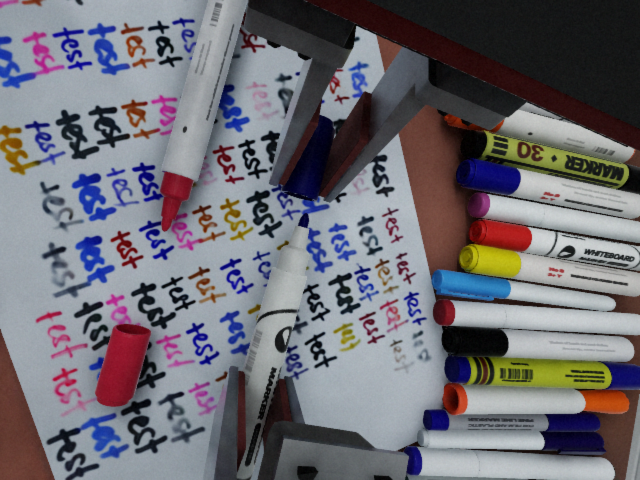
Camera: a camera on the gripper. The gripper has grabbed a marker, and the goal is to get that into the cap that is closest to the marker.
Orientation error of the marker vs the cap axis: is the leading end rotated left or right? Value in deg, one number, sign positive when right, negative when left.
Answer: 0.7
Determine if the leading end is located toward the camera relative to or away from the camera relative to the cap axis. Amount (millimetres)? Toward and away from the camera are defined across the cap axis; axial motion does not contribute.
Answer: Unclear from this view: probably between 8.0 mm toward and 8.0 mm away. A closer look or another angle would help.
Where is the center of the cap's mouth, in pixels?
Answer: (298, 196)
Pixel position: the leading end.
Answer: (306, 212)
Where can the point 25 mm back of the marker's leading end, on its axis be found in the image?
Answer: (291, 267)
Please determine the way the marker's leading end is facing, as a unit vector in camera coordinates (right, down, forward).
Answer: [0.27, -0.96, 0.05]
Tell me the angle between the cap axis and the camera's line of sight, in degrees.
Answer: 83.5
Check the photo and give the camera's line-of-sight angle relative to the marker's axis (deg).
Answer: 83.4
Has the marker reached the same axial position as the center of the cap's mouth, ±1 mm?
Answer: no
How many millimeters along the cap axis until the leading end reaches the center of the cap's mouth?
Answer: 5.8 mm
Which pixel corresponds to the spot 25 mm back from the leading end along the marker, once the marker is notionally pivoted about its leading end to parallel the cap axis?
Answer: (291, 267)
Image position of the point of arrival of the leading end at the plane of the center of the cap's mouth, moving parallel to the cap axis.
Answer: (310, 199)
